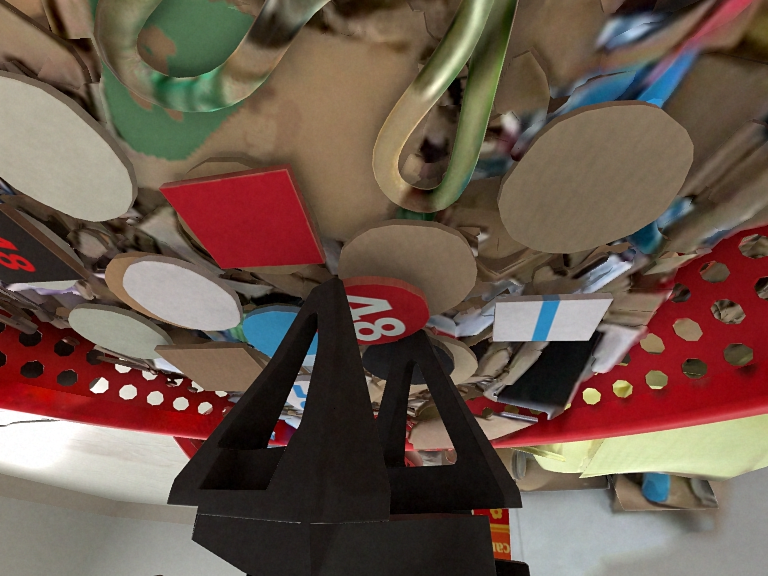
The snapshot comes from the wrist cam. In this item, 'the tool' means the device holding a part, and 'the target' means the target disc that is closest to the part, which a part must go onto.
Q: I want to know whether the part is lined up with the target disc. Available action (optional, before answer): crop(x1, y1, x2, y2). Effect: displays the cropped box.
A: crop(190, 90, 560, 460)
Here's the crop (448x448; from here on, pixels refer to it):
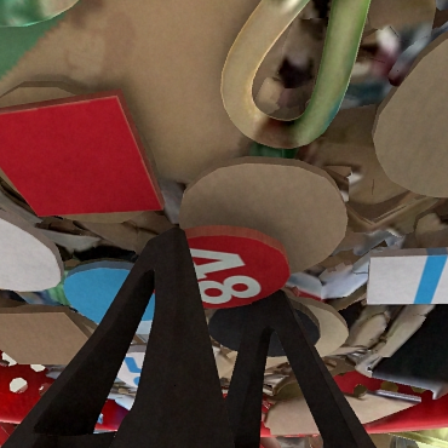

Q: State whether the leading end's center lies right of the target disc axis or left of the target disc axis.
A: Left

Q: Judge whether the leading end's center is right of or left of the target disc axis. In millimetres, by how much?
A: Left, 15.9 mm

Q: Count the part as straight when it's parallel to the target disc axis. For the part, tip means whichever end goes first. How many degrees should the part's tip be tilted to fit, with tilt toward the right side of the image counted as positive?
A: 6.7°

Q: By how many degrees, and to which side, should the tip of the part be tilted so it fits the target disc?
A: 6.7° to the right

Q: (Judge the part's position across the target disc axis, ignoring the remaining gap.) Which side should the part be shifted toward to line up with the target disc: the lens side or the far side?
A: the lens side

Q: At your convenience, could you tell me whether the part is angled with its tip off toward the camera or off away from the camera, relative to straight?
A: Toward

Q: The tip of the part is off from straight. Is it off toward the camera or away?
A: toward

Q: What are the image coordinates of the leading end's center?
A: (214, 267)

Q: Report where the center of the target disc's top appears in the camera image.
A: (262, 229)

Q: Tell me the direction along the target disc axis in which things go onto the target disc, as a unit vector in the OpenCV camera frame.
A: [0.09, -0.75, 0.65]

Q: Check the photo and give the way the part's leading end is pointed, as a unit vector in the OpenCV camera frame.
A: [-0.02, -0.83, 0.56]

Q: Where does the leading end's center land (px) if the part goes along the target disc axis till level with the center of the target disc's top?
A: (217, 251)

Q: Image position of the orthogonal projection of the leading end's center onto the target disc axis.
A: (261, 245)

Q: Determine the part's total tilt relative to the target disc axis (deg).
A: 9.1 degrees
